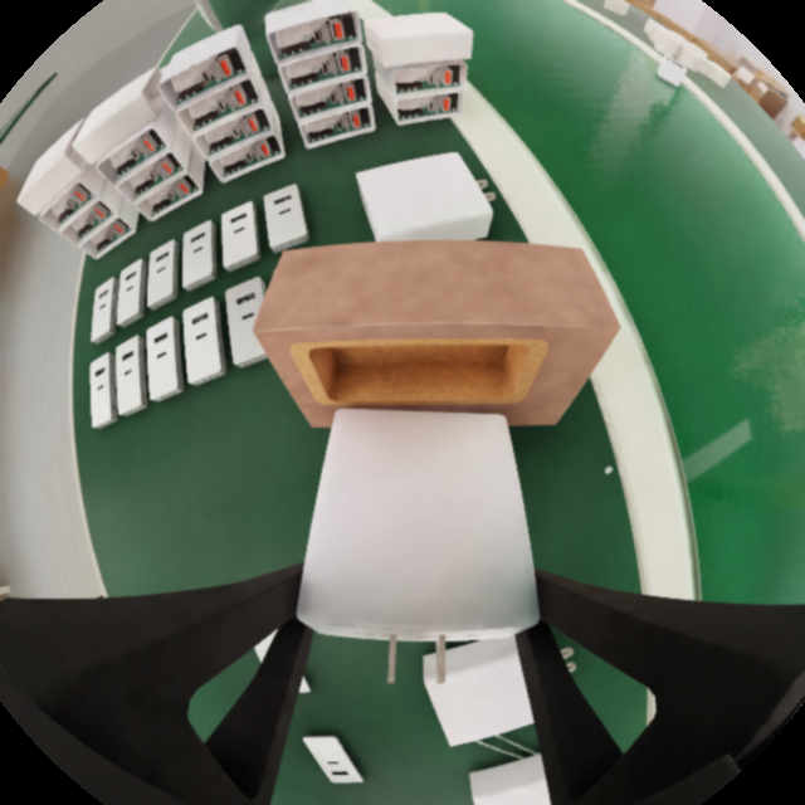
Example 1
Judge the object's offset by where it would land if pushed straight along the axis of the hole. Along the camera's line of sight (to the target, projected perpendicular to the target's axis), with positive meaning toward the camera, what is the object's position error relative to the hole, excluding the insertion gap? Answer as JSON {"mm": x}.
{"mm": -28.5}

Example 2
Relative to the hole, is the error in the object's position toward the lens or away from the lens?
Away from the lens

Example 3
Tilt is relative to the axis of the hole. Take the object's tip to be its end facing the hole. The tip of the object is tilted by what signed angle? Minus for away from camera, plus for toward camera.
-16°

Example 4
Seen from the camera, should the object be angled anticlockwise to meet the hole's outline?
Yes
